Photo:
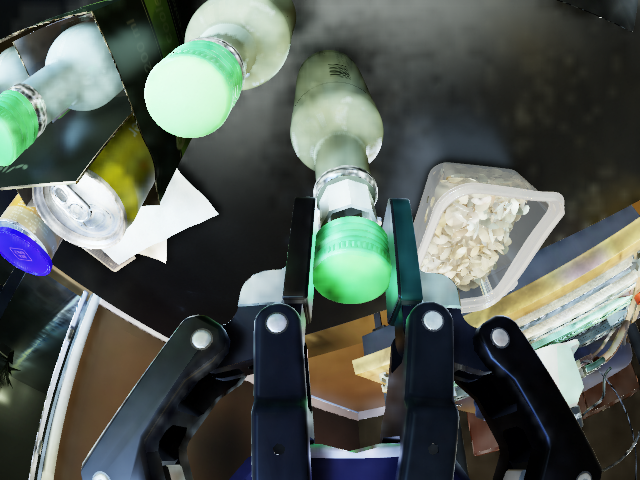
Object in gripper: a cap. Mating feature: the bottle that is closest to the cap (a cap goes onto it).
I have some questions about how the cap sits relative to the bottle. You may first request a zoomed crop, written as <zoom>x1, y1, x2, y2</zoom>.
<zoom>300, 180, 450, 330</zoom>
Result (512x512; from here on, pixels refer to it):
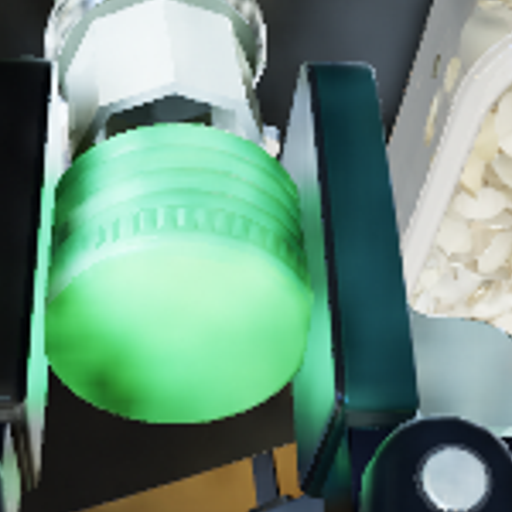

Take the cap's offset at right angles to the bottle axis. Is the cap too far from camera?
Yes

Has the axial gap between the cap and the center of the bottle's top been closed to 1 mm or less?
no
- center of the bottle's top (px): (169, 158)

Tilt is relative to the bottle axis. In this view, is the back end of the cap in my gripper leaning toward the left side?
Yes
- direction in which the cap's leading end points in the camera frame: [0.04, -0.65, 0.76]
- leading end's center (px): (174, 217)

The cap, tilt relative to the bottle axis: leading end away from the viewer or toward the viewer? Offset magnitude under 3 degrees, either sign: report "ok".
away

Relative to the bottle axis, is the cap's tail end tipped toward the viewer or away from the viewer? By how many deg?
toward, 7 degrees
